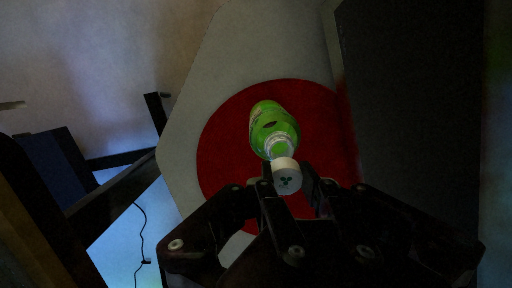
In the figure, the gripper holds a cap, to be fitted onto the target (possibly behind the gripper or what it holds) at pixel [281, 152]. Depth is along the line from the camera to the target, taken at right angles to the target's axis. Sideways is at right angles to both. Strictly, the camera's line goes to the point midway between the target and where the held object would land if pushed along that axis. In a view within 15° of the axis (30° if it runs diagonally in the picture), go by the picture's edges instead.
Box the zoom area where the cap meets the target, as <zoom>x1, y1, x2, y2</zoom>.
<zoom>230, 110, 330, 210</zoom>
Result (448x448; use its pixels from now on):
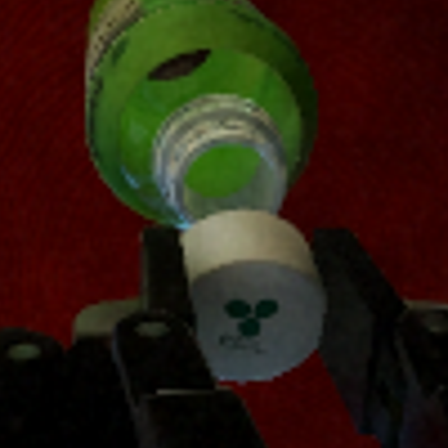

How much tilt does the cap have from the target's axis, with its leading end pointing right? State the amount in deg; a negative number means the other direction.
3

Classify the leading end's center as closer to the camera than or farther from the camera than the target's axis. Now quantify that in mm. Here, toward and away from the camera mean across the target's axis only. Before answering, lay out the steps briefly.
Leading end at [237, 269], target at [229, 189]
Gap along the axis ≈ 19.7 mm
Pushed straight on, it lands at [224, 231]
Its miss has a component of 37.7 px farther from the camera
Scale that way ≈ 4.14 px/mm
Offset = 37.7 / 4.14 = 9.1 mm
So: farther, 9.1 mm

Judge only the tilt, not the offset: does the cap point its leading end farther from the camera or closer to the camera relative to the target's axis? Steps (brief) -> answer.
Leading end at [237, 269]
10 mm back along its center line: [244, 299]
If it were straight, that would be at [245, 292]
The difference has a component of 7.5 px farther from the camera
At about 4.64 px/mm, that's 7.5 / 4.64 = 1.6 mm
Its rear end leans asin(1.6 / 10) = 9° that way, so its leading end points closer to the camera
So: closer

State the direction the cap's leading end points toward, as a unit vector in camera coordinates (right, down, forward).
[-0.02, -0.47, 0.88]

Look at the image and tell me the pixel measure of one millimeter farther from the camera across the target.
4.2

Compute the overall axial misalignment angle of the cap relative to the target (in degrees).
10°
